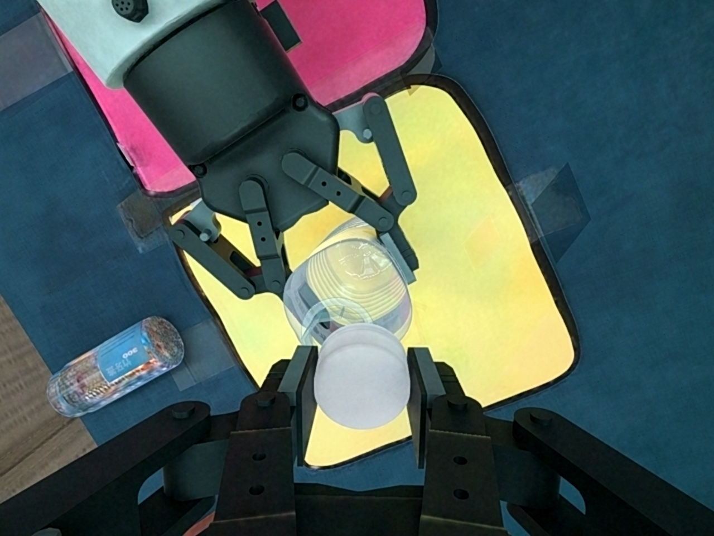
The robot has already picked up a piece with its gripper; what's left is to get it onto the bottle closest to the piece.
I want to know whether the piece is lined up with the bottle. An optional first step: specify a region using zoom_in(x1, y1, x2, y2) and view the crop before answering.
zoom_in(270, 220, 500, 450)
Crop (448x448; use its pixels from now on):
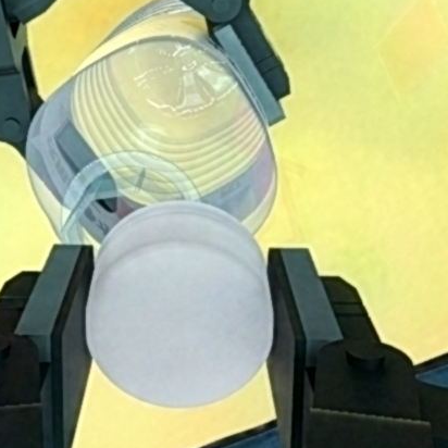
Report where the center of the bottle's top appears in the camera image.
(123, 248)
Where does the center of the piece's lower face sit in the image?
(180, 279)
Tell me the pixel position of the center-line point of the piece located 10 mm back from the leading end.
(179, 308)
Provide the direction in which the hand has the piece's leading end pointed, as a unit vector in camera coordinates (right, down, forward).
[0.02, -0.31, 0.95]
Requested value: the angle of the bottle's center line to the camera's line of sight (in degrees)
23
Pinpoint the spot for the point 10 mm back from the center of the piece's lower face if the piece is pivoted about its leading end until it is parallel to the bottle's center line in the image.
(176, 303)
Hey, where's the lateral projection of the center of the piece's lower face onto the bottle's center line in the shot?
(112, 281)
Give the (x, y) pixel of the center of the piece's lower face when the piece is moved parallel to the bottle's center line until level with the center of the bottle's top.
(186, 246)
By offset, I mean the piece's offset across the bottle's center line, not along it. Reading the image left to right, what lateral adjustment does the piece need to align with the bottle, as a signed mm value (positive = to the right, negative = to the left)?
-12.0 mm
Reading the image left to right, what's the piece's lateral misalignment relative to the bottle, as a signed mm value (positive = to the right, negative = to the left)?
+12.0 mm
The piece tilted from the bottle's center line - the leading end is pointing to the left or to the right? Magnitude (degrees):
5° left
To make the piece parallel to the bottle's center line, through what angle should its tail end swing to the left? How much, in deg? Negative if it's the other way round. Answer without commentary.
5
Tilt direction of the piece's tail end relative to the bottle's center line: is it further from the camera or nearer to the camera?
Further
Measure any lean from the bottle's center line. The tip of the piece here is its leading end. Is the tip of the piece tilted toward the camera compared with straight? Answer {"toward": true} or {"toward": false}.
{"toward": true}
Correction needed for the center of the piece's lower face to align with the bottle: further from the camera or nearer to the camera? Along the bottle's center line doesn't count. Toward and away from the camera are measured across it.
Further
